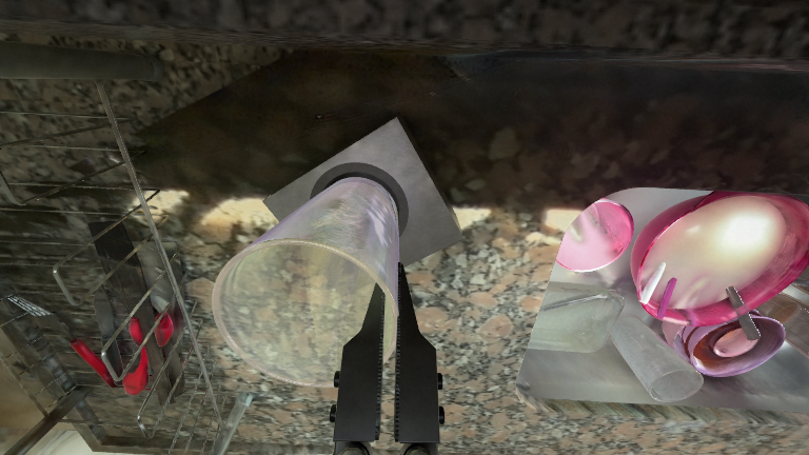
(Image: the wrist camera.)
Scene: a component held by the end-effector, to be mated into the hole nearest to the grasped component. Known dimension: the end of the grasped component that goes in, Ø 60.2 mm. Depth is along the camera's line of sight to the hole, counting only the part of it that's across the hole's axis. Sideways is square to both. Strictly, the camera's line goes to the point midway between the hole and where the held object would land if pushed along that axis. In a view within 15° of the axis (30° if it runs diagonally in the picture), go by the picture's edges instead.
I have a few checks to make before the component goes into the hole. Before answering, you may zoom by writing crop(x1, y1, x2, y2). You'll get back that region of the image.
crop(240, 120, 560, 440)
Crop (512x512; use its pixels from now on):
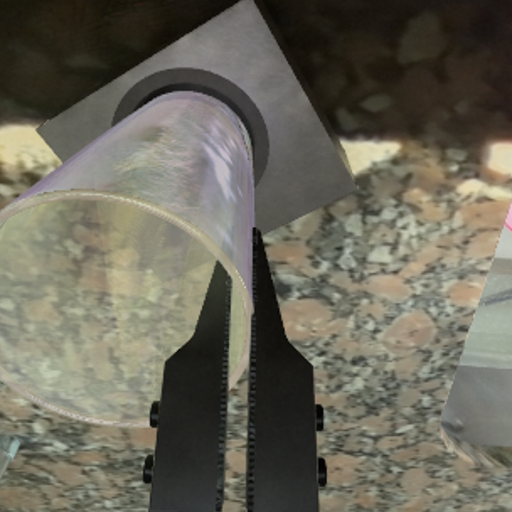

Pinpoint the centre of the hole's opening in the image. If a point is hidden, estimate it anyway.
(190,146)

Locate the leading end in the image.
(190,150)

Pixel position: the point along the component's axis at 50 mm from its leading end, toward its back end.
(165,202)

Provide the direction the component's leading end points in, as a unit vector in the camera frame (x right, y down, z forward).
[0.03, -0.40, 0.91]

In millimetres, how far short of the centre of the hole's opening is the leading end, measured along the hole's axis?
13.9 mm

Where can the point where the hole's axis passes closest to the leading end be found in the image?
(184,158)

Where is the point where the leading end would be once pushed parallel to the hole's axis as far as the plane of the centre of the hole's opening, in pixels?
(195,139)

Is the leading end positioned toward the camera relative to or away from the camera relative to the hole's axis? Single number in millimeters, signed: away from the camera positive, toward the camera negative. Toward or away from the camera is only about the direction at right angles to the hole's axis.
-4.7

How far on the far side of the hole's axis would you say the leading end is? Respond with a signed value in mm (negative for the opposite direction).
-4.7

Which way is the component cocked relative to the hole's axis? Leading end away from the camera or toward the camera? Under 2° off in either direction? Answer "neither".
neither

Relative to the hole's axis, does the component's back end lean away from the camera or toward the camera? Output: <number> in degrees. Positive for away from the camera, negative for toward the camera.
-1

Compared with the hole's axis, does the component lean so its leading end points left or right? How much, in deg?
Right, 1°

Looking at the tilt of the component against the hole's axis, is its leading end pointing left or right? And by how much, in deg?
Right, 1°

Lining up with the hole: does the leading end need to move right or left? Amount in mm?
Left, 0.8 mm

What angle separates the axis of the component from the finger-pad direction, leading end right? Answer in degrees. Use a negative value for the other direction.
3
